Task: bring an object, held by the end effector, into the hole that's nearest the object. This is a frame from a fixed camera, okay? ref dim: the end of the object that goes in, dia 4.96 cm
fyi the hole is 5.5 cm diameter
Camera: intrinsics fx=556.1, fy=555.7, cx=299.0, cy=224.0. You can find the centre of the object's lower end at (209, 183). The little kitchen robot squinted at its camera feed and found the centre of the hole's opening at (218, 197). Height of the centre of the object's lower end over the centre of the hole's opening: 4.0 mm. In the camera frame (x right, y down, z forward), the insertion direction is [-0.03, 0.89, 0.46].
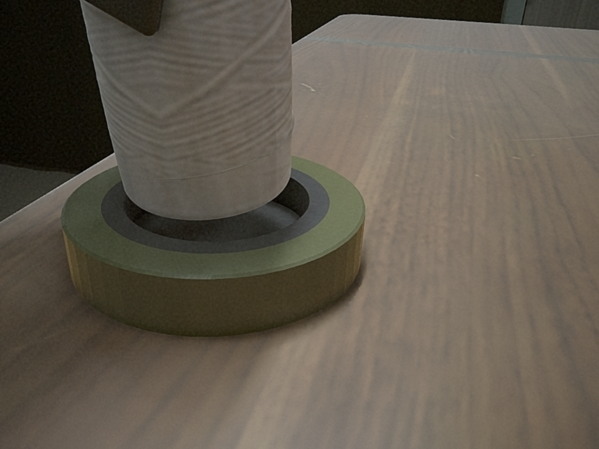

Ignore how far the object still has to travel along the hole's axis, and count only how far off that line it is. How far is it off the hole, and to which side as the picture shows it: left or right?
2.4 mm to the left

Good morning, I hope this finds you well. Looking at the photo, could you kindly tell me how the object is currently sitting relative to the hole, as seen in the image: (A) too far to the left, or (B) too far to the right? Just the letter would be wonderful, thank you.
A

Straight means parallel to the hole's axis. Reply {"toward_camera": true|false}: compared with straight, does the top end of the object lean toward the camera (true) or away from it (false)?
{"toward_camera": true}

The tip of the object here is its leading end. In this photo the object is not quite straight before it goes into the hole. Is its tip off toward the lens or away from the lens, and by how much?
Away from the lens, 3.5°

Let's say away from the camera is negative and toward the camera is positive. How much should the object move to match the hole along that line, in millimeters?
+1.3 mm

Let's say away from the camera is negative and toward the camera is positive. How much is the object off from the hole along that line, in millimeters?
-1.3 mm

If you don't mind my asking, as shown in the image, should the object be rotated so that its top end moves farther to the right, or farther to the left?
Its top end should move 3.5° farther to the right.

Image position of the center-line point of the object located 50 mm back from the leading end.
(189, 6)

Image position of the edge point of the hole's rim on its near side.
(220, 241)

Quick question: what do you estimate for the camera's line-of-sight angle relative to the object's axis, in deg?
63.3°

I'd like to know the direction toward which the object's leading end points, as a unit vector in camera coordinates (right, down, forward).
[0.02, 0.85, 0.52]

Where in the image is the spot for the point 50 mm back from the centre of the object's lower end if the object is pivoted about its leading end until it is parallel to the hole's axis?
(201, 4)

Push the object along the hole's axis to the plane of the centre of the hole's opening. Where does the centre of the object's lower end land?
(210, 195)
